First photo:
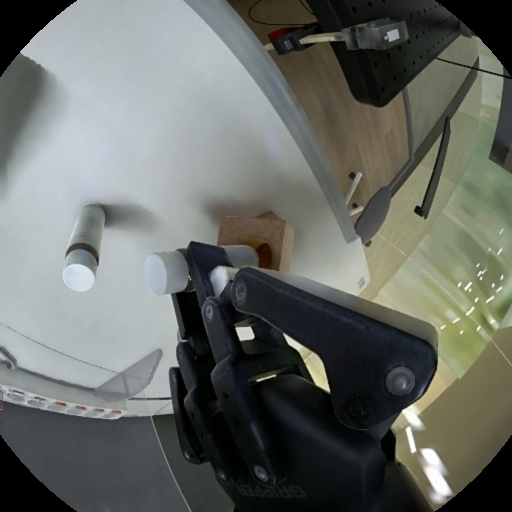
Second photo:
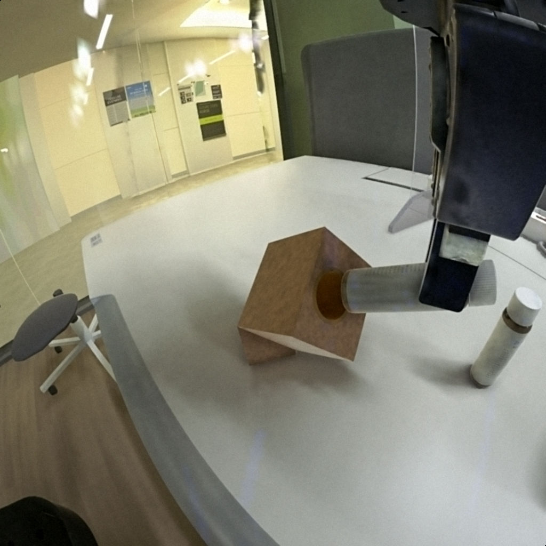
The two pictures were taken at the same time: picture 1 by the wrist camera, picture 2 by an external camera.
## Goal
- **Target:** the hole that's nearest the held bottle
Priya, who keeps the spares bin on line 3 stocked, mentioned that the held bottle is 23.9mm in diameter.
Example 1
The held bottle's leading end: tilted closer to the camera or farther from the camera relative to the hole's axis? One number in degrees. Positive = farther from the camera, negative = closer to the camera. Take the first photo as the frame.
-14.6
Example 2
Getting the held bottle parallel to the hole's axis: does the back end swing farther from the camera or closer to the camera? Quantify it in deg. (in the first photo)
Closer, 14.6°
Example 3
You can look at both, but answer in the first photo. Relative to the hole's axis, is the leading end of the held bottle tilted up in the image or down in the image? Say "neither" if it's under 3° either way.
Up
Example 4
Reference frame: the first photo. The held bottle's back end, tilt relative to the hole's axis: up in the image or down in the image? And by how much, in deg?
Down, 5.7°
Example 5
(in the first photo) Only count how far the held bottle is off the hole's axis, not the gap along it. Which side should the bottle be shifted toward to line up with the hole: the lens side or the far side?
the lens side
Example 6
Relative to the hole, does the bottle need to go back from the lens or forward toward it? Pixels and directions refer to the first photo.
Forward toward the lens, 5 mm.
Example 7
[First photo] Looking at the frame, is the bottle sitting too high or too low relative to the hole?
Too low
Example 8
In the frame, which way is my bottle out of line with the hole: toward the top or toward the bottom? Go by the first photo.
bottom
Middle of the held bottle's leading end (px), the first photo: (246,260)
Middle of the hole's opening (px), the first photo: (255,255)
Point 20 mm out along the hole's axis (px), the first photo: (246,255)
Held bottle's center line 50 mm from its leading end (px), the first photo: (195,268)
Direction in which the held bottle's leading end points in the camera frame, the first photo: [0.53, -0.06, 0.84]
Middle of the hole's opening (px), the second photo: (333,295)
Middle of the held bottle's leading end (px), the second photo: (348,291)
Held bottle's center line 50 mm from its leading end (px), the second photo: (440,286)
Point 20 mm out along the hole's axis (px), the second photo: (362,295)
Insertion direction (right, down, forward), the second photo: [-0.57, 0.08, 0.81]
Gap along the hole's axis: 6 mm
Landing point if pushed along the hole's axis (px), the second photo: (340,291)
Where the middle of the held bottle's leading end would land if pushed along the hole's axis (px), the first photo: (249,260)
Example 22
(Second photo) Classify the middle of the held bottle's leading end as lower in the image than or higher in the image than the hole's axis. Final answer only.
Higher
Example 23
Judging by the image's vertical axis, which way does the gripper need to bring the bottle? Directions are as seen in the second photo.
Down
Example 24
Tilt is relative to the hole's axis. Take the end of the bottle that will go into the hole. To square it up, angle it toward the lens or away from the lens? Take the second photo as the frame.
Away from the lens
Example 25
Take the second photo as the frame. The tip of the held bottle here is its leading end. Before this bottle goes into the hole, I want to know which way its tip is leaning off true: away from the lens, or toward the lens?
Toward the lens
